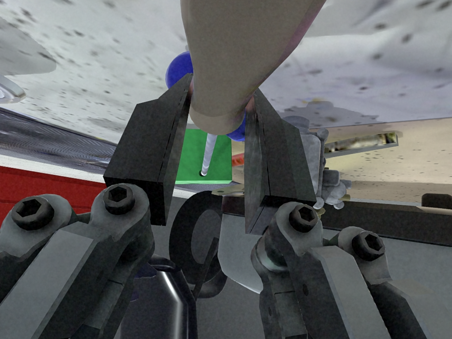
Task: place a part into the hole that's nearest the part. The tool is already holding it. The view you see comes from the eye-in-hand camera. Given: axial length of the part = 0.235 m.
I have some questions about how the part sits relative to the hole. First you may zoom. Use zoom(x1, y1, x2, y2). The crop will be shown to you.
zoom(160, 110, 260, 210)
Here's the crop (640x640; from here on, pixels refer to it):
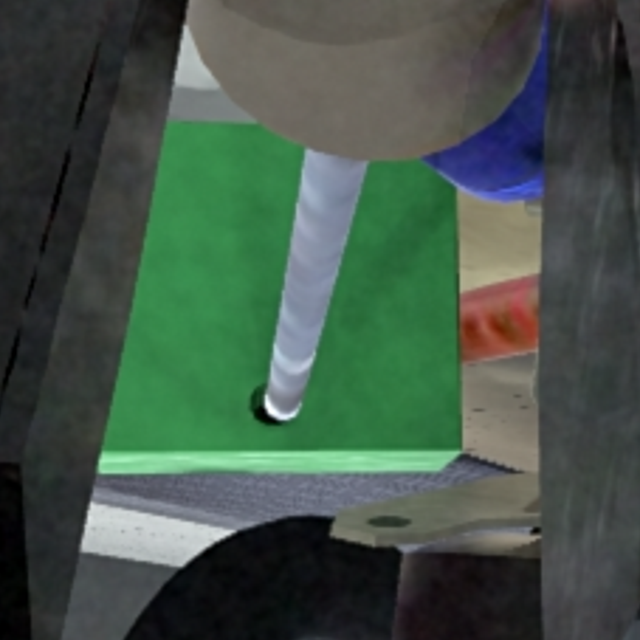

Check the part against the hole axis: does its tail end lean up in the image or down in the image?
up

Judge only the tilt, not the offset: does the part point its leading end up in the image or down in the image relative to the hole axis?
down

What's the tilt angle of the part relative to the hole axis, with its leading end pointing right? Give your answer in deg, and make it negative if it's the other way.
-3

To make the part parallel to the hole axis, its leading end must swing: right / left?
right
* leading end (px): (282, 403)
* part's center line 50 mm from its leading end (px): (308, 325)
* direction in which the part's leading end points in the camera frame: [-0.15, 0.21, 0.97]

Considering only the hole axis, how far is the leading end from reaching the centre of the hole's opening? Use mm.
Can't tell exactly when looking along the axis: probably 0 to 16 mm. A look from the side would settle it.
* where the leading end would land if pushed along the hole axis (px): (282, 404)
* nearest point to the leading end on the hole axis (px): (272, 402)
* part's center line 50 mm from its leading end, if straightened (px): (288, 348)
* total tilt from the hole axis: 4°
